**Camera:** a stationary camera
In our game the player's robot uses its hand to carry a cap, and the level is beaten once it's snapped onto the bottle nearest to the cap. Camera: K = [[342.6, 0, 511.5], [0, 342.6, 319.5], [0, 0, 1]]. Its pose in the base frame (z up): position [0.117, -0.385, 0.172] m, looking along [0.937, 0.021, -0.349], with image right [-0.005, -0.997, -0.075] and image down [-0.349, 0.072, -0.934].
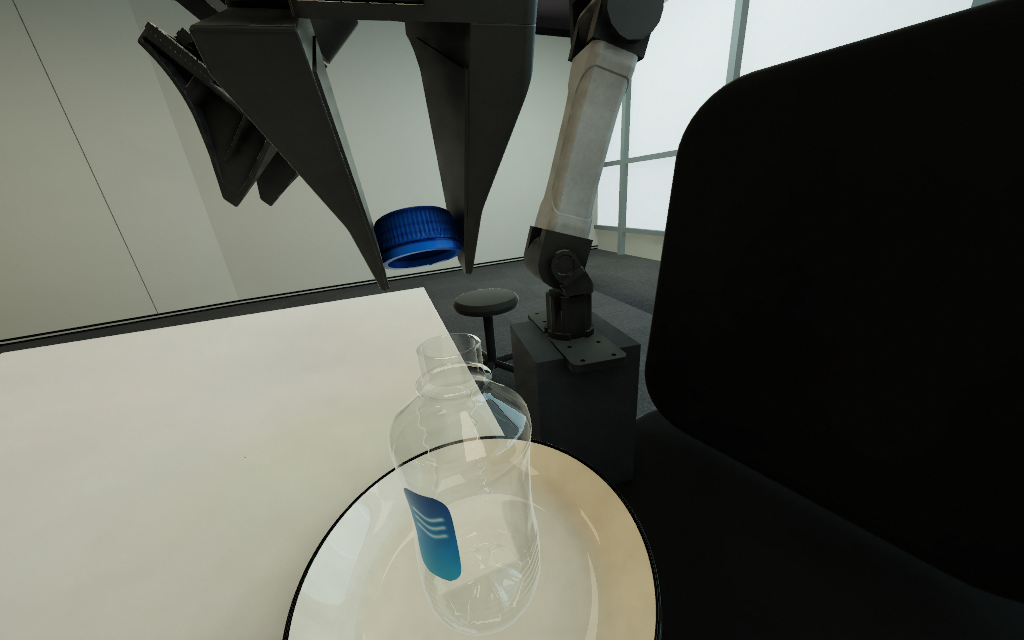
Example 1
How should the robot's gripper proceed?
Swing the cap's tail end 4.4° right and 20.4° to the near side, pivoting on its lower end. Move the cap 0.005 m right and 0.009 m to the near side. Then push it straight on.
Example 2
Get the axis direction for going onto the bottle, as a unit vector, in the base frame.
[0.00, 0.00, -1.00]
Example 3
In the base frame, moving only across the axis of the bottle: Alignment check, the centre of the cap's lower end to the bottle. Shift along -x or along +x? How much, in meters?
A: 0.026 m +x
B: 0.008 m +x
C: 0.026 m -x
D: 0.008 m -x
D
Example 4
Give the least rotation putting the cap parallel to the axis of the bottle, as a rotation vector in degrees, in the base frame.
[9, -19, 0]
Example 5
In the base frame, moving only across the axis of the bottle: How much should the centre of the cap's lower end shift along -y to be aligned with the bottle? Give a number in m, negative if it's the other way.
+0.007
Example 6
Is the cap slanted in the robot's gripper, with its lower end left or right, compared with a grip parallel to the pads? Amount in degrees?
0.5° left
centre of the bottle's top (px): (448, 344)
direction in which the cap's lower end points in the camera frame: [0.23, 0.97, 0.02]
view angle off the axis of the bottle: 66.8°
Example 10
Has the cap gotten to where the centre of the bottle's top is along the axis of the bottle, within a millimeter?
no
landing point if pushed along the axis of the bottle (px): (435, 338)
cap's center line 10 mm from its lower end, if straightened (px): (418, 234)
